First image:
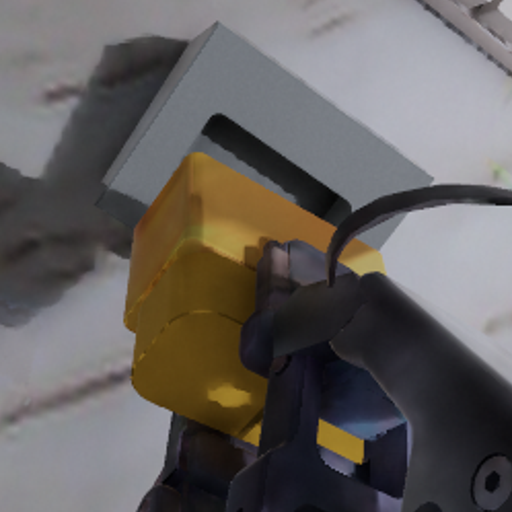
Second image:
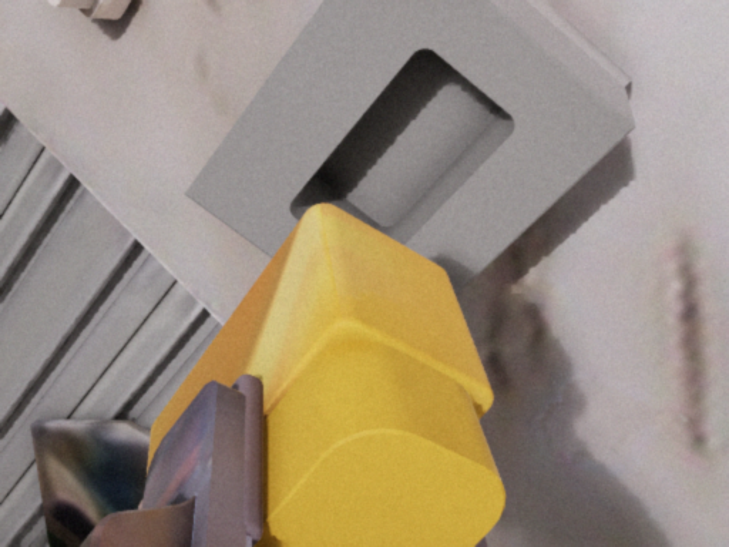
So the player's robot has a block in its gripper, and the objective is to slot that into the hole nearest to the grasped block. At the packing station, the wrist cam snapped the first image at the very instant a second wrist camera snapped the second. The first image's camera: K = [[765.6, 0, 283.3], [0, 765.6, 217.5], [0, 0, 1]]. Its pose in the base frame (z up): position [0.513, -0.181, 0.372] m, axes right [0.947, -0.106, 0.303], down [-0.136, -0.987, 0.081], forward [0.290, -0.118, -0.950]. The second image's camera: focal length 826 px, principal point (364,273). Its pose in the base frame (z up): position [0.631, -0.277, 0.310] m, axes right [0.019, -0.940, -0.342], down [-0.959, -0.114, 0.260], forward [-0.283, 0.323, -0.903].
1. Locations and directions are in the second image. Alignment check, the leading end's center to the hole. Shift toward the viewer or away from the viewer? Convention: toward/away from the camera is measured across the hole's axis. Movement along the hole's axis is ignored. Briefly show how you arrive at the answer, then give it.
The second image: leading end at (295,357), hole at (396,169)
The first image: leading end at (261,245), hole at (261,194)
Let g be the gap along the axis, d the offset away from the second image's camera, and s the offset to the right in the second image
s ≈ -6.9 mm
In the second image it looks 41.8 mm out along the axis: 0.43 g + 0.9 d + 0.03 s = 41.8
In the first image it looks -1.7 mm across the axis (right is positive): -0.92 d - 0.38 s = -1.7
Solving: g = 87.9 mm, d = 4.7 mm
=> toward
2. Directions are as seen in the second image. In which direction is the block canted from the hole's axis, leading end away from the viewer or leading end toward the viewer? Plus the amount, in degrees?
away, 6°
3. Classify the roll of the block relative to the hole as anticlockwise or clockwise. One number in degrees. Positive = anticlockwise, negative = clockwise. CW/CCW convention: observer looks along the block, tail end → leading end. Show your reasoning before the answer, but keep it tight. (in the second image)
Across its leading end, its midline runs from (224,323) to (360,388)
Matched to the hole, that would run from (225,321) to (359,390)
So it's rolled about 2° anticlockwise
=> +2
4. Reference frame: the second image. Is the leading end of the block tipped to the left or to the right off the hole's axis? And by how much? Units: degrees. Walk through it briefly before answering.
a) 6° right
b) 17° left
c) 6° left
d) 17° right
Leading end at (295,357)
30 mm back along its center line: (306,463)
If it were straight, that would be at (252,463)
The difference has a component of 50.4 px to the right
At about 5.89 px/mm, that's 50.4 / 5.89 = 8.6 mm
Its tail end leans asin(8.6 / 30) = 17° that way, so its leading end points to the left
=> b
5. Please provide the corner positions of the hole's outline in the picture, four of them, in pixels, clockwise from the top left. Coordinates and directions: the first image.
(216,109), (355,206), (304,274), (165,182)
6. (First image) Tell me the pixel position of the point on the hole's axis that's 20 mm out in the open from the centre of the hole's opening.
(263,208)
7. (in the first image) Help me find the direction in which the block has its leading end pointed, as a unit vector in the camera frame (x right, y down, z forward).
[-0.07, -0.56, 0.83]
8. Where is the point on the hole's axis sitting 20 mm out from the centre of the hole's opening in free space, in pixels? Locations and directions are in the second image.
(385,200)
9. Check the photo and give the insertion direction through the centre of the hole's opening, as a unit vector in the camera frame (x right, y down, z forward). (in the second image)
[0.17, -0.52, 0.84]
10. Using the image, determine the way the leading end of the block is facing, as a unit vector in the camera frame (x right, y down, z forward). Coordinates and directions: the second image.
[-0.13, -0.51, 0.85]
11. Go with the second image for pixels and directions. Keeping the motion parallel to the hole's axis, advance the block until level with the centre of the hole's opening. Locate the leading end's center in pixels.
(368,175)
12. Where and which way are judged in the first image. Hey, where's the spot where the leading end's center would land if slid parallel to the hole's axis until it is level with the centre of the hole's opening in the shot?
(254,174)
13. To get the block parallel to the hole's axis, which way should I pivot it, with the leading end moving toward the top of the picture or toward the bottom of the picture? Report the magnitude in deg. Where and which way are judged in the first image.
down, 18°
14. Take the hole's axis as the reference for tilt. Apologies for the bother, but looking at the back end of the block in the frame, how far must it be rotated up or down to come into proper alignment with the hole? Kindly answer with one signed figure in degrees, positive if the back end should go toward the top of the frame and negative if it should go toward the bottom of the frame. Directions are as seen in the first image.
+18°
